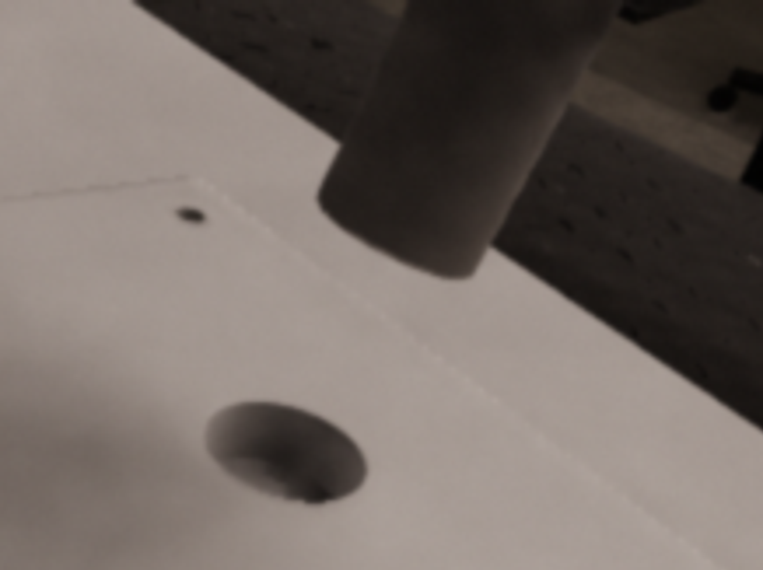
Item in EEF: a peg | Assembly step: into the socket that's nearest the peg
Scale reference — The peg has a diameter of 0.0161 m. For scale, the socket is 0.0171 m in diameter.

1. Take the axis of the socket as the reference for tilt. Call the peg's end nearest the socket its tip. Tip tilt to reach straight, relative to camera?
10.9° away from the camera.
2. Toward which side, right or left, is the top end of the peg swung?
right
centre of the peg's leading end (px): [393, 238]
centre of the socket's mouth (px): [285, 449]
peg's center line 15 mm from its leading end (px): [474, 78]
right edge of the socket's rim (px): [365, 475]
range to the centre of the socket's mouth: 14.7 cm
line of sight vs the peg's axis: 78.3°
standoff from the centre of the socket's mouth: 24 mm
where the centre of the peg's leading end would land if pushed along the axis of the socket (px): [317, 457]
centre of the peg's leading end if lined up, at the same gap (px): [357, 229]
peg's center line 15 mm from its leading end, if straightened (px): [449, 75]
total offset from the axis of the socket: 3 mm
